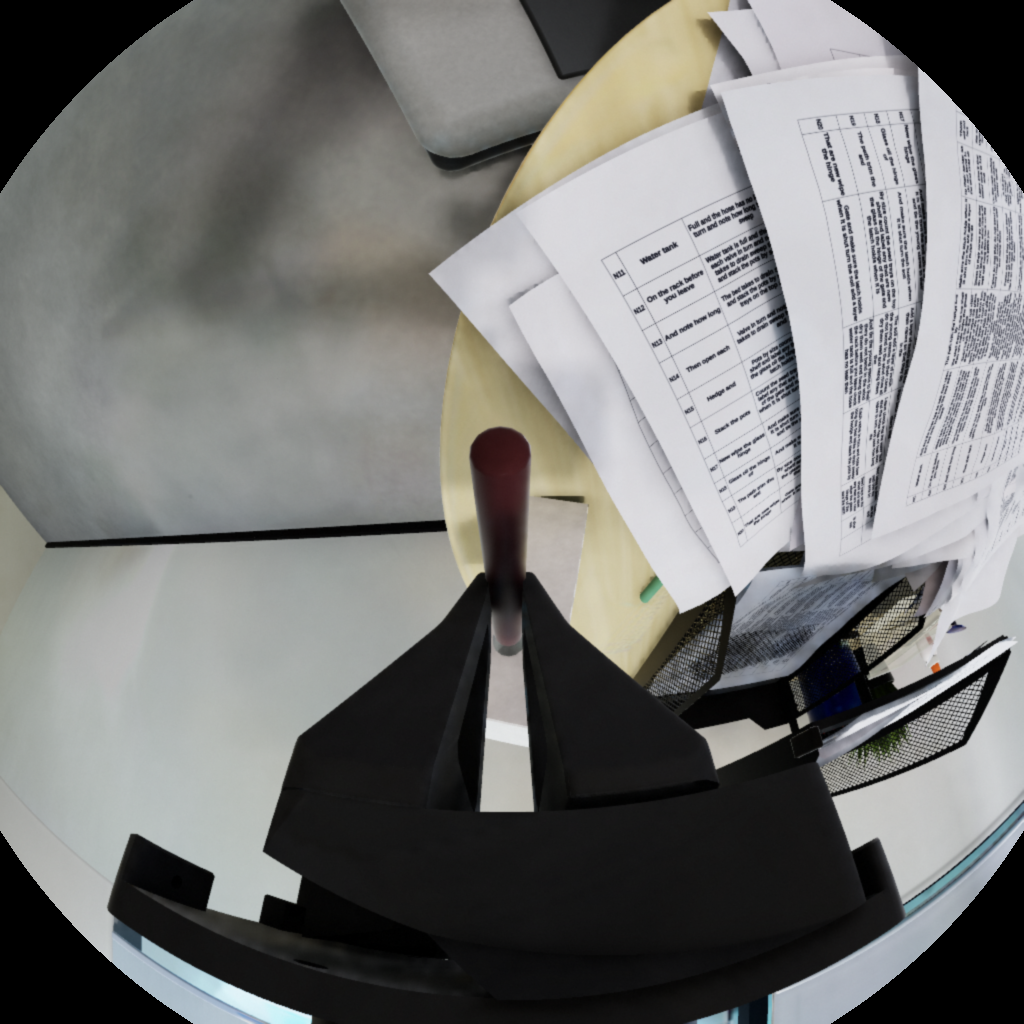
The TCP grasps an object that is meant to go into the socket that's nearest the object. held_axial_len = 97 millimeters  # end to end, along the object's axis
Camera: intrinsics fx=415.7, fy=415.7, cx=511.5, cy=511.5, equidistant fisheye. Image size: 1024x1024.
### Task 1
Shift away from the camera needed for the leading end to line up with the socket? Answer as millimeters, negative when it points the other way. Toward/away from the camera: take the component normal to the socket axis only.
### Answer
4.3
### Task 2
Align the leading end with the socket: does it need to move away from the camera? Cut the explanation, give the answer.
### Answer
Yes
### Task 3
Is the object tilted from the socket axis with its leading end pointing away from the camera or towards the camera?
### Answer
Away
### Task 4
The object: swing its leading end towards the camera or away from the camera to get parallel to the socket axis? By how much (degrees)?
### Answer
Towards, 9 deg
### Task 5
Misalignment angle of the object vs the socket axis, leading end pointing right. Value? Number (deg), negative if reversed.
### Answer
-1
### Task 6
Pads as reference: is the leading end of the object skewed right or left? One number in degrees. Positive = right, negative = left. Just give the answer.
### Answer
0
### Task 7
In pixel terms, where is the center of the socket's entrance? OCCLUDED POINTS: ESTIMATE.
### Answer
[508, 640]
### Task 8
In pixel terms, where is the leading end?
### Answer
[508, 632]
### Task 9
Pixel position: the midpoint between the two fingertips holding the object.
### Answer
[506, 588]
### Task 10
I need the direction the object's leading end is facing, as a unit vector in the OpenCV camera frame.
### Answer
[0.01, 0.57, 0.82]
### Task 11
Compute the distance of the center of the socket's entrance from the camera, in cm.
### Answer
17.0 cm
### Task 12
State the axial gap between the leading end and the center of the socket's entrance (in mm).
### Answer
15.5 mm
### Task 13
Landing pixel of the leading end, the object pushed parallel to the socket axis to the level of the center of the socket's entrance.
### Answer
[509, 649]
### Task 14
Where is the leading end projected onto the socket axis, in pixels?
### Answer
[506, 622]
